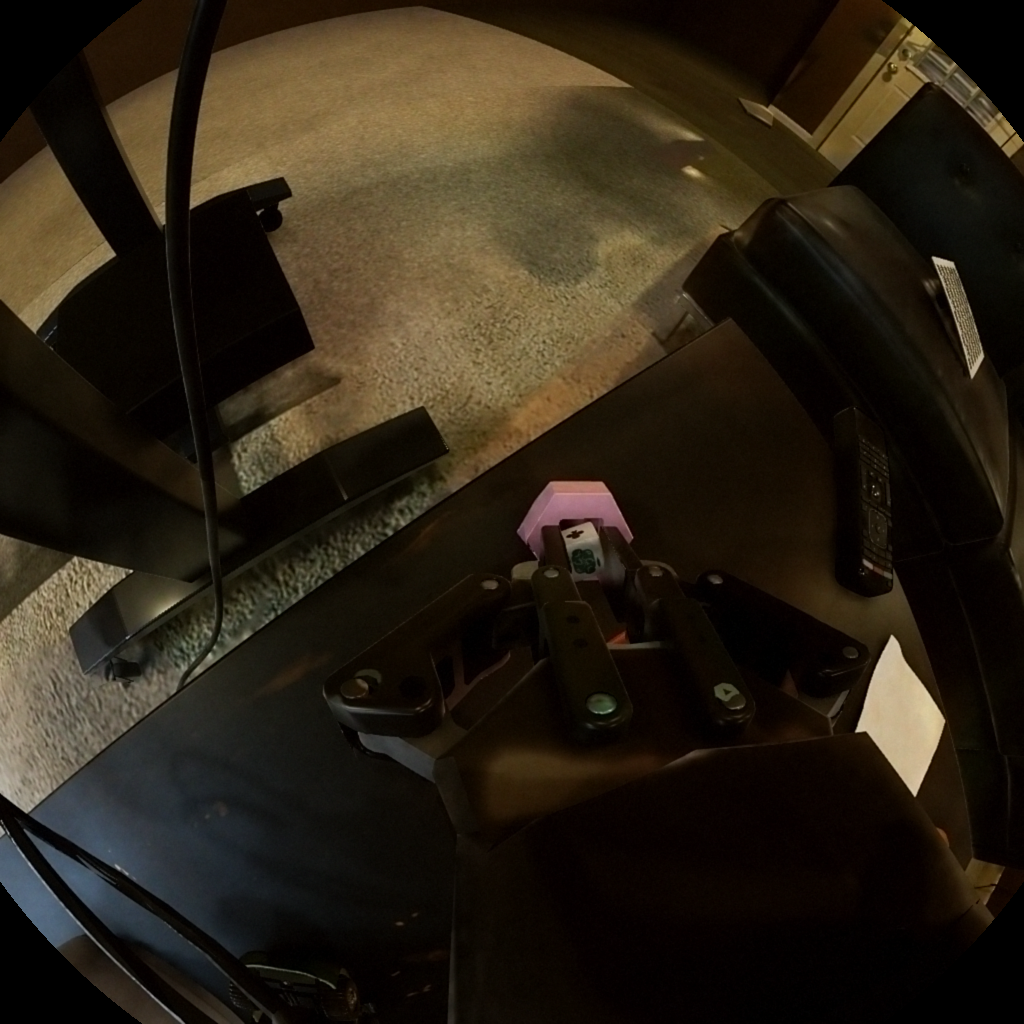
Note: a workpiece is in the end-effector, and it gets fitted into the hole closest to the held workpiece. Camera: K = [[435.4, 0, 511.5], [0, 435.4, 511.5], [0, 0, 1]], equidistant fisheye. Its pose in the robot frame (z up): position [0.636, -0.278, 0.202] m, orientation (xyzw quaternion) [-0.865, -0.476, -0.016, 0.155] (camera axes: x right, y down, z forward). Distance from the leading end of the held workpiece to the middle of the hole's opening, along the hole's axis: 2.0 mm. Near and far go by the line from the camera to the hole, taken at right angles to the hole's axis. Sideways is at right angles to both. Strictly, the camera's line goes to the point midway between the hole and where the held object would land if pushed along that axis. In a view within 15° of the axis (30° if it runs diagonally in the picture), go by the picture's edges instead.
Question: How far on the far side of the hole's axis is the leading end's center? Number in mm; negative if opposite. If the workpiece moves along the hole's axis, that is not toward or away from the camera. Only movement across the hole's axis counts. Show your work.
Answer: Leading end at [577, 543], hole at [580, 539]
Gap along the axis ≈ 2.0 mm
Pushed straight in, it lands at [576, 541]
Its miss has a component of 0.8 px away from the camera
Scale that way ≈ 2.19 px/mm
Offset = 0.8 / 2.19 = 0.4 mm
Final answer: +0.4

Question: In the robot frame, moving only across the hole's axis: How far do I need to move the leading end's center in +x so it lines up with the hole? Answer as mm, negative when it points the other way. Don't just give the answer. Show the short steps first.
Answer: Move right ≈ 2.0 mm, along [0.23, 0.90, 0.37]
Move away from the camera ≈ -0.3 mm, along [0.89, -0.04, -0.46]
x: 2.0 × 0.23 + -0.3 × 0.89 = 0.2 mm
Final answer: +0.2

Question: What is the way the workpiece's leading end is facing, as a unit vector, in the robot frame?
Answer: [-0.41, 0.44, -0.80]

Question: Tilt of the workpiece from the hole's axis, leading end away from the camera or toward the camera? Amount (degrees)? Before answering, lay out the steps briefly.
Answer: Leading end at [577, 543]
10 mm back along its center line: [580, 554]
If it were straight, that would be at [580, 554]
The difference has a component of 0.3 px away from the camera
At about 2.29 px/mm, that's 0.3 / 2.29 = 0.1 mm
Its rear end leans asin(0.1 / 10) = 1° that way, so its leading end points toward the camera
Final answer: 1° toward

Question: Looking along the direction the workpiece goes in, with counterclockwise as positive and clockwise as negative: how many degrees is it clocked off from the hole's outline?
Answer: 18°

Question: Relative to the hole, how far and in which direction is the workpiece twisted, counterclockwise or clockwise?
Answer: It's twisted 18° counterclockwise.

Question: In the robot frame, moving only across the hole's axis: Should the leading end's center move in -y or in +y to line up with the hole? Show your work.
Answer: Move right ≈ 2.0 mm, along [0.23, 0.90, 0.37]
Move away from the camera ≈ -0.3 mm, along [0.89, -0.04, -0.46]
y: 2.0 × 0.9 + -0.3 × -0.04 = 1.8 mm
Final answer: +y

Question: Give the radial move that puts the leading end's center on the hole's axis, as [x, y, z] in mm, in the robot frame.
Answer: [0.2, 1.8, 0.9]

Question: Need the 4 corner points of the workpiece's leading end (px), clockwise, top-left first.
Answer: [552, 532], [590, 520], [600, 555], [563, 566]

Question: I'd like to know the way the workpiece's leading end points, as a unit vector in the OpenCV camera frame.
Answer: [-0.01, -0.36, 0.93]
